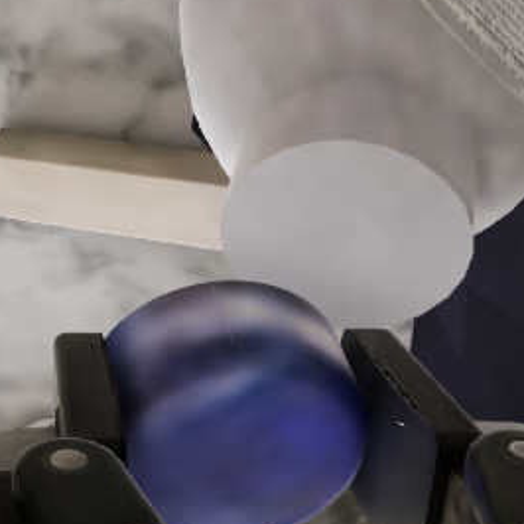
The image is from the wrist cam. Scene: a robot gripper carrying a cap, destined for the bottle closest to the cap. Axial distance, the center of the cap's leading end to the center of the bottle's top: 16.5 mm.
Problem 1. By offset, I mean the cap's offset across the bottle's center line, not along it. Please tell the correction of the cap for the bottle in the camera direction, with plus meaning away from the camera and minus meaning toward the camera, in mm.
-18.0 mm
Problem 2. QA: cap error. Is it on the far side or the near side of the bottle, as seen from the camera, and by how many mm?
Far side, 18.0 mm
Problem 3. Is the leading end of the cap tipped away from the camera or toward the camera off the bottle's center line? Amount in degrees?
away, 7°
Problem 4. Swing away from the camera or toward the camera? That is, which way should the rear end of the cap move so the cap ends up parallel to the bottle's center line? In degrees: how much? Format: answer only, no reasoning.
away, 7°
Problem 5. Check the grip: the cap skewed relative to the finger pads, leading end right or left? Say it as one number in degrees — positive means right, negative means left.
0
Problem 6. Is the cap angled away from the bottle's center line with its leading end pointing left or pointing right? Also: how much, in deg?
left, 19°
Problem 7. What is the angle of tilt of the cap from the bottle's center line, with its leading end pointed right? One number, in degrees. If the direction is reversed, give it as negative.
-19
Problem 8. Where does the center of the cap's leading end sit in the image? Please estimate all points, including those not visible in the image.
(212, 381)
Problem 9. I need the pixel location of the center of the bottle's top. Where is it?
(339, 241)
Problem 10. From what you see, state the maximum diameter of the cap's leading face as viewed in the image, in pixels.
258 px
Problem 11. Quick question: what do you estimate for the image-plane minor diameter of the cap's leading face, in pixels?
186 px
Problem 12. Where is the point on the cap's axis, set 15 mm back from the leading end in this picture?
(229, 453)
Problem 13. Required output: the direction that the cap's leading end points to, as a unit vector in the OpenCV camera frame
[-0.01, -0.62, 0.79]
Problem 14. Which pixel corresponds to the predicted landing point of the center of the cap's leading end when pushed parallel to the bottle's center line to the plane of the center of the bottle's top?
(233, 307)
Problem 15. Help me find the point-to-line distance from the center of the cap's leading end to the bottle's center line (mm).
22.4 mm
